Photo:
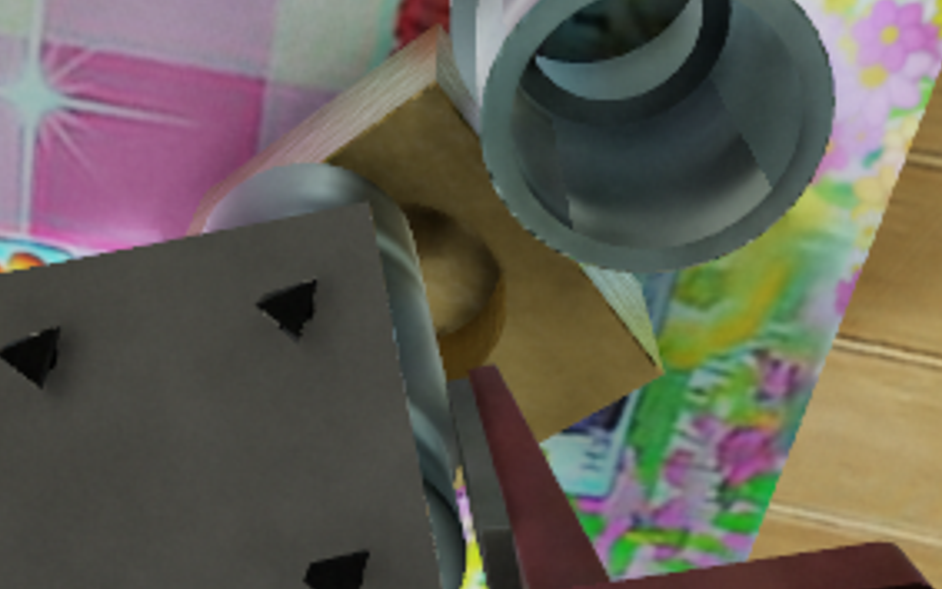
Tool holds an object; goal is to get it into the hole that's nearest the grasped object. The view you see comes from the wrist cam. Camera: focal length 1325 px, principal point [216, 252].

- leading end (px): [305, 263]
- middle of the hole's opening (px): [394, 303]
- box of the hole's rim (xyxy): [284, 201, 506, 397]
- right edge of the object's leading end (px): [414, 273]
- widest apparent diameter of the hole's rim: 223 px
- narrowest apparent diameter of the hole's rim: 195 px
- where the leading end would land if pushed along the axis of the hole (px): [307, 255]
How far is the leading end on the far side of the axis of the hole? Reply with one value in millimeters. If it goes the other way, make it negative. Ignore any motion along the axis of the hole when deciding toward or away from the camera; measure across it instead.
-6
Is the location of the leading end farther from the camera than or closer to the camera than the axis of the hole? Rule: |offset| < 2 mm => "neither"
closer
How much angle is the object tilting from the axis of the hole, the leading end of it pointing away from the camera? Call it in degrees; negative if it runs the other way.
-2
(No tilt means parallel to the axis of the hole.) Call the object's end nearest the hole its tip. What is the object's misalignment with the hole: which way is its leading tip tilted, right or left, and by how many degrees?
Left, 8 degrees
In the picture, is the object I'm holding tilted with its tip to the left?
Yes
